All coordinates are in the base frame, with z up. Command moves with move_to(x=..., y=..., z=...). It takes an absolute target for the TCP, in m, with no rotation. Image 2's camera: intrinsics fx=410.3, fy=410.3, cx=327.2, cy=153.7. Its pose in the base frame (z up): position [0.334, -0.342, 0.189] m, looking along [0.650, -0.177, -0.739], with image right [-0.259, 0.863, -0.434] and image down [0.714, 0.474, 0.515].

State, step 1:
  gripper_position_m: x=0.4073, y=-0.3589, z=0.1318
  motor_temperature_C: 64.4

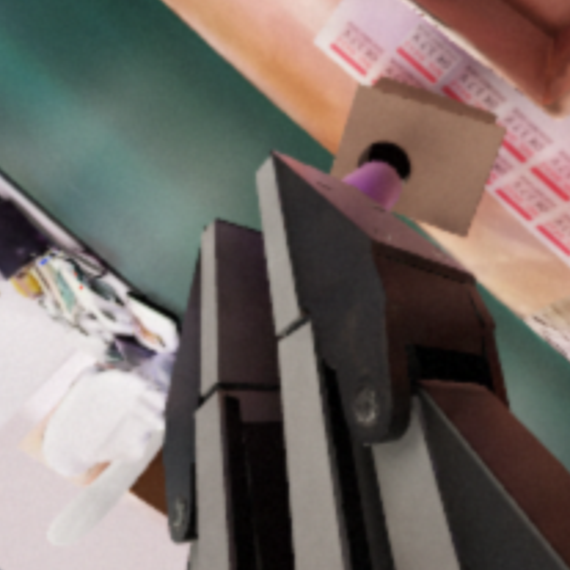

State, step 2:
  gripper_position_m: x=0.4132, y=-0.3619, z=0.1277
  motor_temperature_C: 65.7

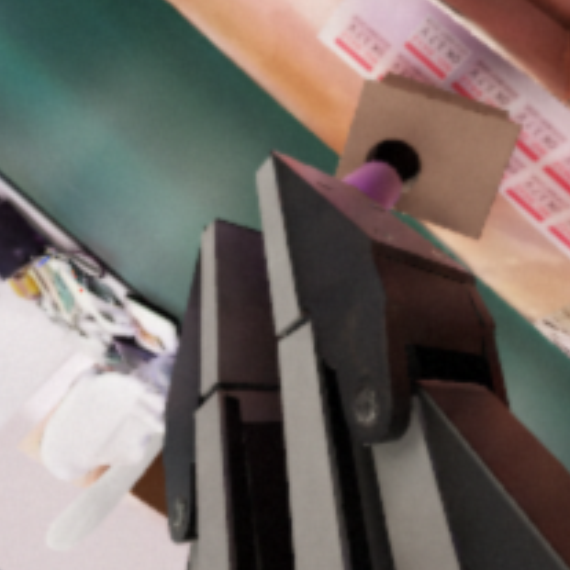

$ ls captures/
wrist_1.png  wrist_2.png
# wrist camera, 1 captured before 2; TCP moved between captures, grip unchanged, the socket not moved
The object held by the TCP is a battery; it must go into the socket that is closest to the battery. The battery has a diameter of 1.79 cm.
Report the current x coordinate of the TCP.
0.4132 m
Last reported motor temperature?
65.7 C
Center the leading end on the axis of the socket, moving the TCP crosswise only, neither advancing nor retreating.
move_to(x=0.4073, y=-0.3608, z=0.1244)
